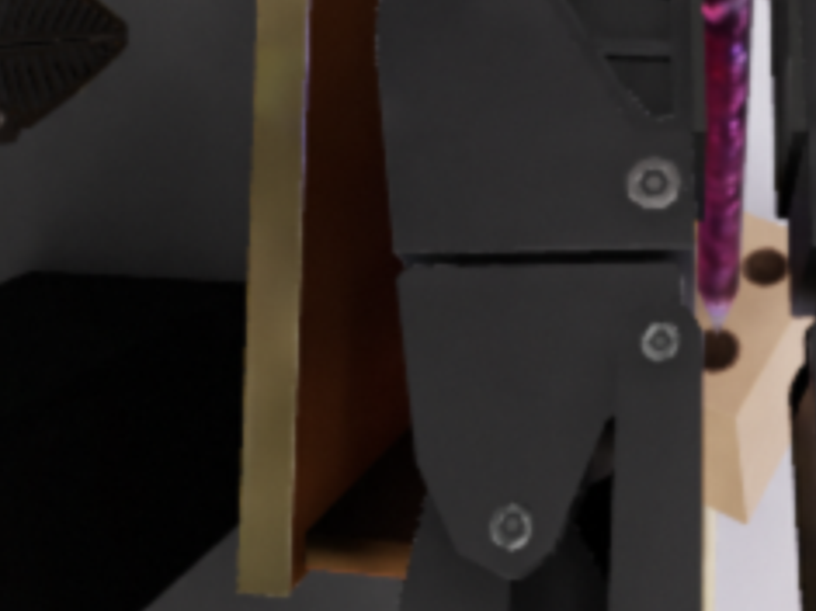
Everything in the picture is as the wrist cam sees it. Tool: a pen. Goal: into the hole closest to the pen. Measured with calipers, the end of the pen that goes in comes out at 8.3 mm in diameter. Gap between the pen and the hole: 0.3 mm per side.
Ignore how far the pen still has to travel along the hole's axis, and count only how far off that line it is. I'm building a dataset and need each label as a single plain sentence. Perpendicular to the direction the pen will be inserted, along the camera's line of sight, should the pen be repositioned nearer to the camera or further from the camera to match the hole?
It should be repositioned nearer to the camera.
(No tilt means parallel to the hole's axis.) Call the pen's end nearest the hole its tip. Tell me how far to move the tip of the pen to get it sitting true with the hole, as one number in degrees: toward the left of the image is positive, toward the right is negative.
-5°
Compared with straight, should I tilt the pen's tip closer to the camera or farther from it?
Closer to the camera.
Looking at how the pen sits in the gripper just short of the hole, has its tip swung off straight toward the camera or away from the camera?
Its tip has swung 3° away from the camera.
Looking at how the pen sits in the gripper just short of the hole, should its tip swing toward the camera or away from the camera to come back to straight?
Its tip should swing 3° toward the camera.
